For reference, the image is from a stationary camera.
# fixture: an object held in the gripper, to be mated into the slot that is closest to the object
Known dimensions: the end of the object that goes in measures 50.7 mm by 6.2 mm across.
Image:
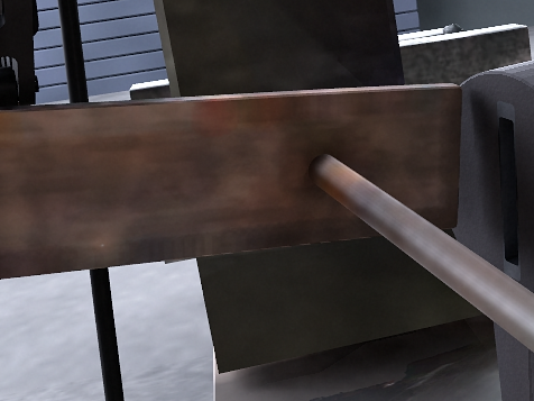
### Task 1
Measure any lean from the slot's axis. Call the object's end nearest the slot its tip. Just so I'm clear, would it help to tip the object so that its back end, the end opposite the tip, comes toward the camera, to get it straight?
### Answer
Yes

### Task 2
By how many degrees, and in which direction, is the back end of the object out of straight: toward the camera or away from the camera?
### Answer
7°, away from the camera

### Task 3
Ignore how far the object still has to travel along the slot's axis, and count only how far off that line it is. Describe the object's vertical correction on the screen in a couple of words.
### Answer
Move it down

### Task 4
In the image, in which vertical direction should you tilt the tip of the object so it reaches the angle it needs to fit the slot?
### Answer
Up

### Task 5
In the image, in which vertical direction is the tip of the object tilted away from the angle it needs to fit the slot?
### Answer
Down

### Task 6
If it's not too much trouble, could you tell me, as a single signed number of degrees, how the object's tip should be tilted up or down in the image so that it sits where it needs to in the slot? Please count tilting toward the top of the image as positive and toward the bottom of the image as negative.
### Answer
+10°

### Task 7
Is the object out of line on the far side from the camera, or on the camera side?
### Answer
On the far side from the camera, 15 mm.
